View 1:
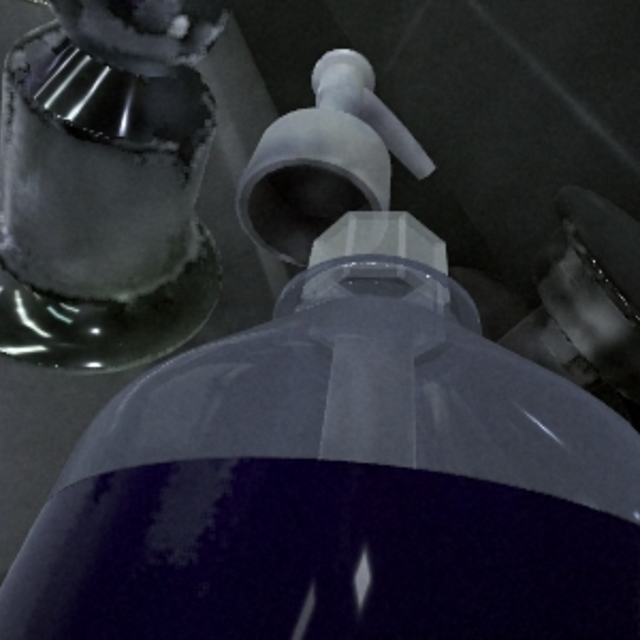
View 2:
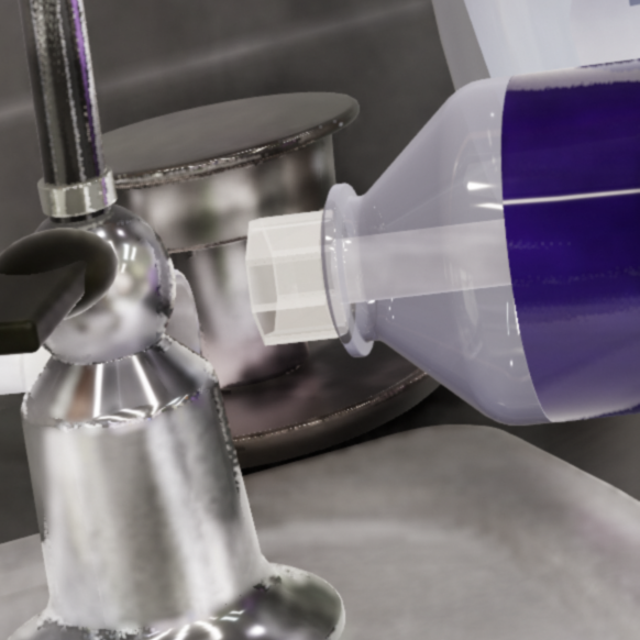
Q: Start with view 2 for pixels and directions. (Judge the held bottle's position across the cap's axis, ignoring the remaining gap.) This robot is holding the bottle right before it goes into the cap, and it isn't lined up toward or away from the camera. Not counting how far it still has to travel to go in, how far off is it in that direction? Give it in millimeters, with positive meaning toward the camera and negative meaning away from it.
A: -6 mm
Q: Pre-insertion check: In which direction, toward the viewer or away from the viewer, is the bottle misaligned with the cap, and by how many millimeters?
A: Away from the viewer, 6 mm
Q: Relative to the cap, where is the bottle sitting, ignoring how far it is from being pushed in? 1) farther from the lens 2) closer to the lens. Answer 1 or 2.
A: 1
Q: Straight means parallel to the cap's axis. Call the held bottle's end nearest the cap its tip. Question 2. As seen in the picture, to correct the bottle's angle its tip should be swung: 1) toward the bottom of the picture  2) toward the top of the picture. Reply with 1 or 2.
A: 2
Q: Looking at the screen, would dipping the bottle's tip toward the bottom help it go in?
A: No
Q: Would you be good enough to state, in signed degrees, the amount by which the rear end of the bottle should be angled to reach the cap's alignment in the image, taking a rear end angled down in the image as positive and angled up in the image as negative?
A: +3°
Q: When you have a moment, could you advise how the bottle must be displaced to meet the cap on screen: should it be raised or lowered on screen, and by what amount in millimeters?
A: Lowered, 10 mm
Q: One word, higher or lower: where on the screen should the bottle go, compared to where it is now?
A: lower
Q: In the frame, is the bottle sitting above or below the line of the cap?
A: Above
